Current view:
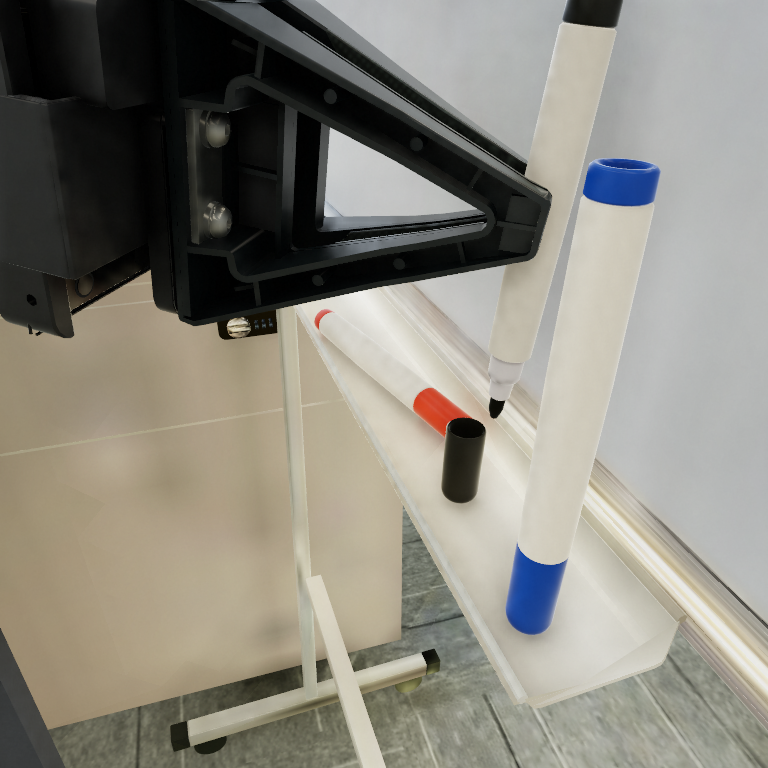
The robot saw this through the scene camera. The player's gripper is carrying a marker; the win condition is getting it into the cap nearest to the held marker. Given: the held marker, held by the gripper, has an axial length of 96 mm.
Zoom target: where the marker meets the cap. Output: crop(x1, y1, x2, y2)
crop(420, 290, 580, 450)
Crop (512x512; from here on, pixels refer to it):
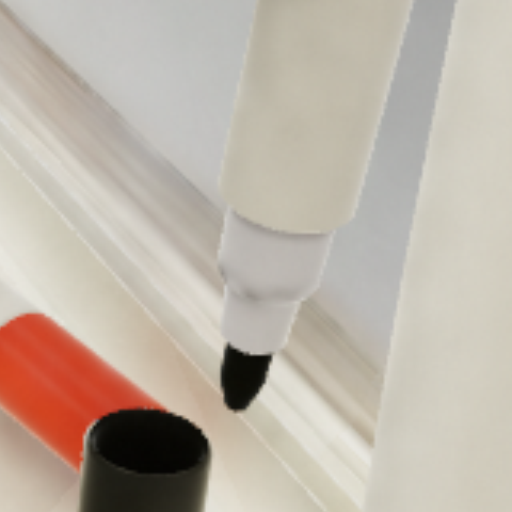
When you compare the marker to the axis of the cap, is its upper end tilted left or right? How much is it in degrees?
right, 5.8°
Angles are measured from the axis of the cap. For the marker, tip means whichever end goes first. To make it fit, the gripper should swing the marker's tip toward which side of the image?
Right
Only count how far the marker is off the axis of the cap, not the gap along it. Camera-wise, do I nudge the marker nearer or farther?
nearer
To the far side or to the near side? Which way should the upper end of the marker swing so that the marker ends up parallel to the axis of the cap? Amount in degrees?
far side, 0.8°
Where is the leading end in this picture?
(234, 409)
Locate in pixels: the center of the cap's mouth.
(148, 441)
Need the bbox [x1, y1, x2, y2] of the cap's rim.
[94, 411, 202, 472]
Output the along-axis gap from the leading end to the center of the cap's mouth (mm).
2.6 mm
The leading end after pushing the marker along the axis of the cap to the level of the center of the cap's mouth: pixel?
(231, 434)
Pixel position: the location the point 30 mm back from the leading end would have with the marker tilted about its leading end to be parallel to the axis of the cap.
(272, 78)
